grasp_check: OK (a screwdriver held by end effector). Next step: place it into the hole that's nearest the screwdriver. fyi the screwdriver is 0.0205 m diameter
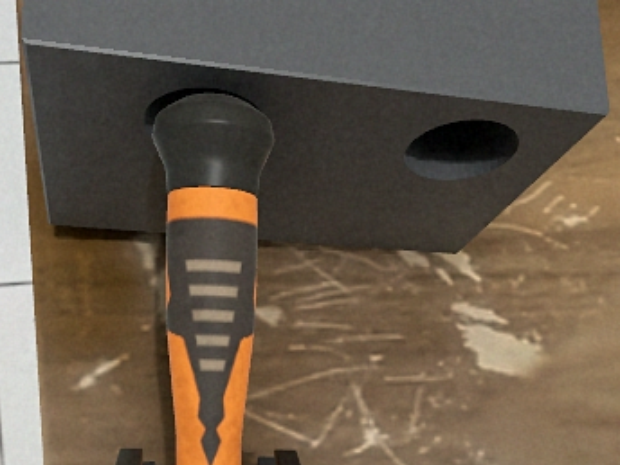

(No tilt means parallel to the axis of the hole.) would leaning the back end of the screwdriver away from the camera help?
no
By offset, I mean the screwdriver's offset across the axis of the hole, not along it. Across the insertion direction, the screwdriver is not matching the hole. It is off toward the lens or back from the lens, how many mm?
Toward the lens, 9 mm.
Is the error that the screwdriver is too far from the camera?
No
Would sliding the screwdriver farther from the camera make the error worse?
No
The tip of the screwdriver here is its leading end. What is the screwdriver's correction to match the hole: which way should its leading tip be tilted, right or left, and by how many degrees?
Left, 2 degrees
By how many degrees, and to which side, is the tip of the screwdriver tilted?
2° to the right
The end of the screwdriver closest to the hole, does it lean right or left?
It leans right.
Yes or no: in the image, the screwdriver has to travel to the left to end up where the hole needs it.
Yes
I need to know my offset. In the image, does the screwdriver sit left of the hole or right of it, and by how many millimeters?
Right of it, 2 mm
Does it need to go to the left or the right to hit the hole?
left
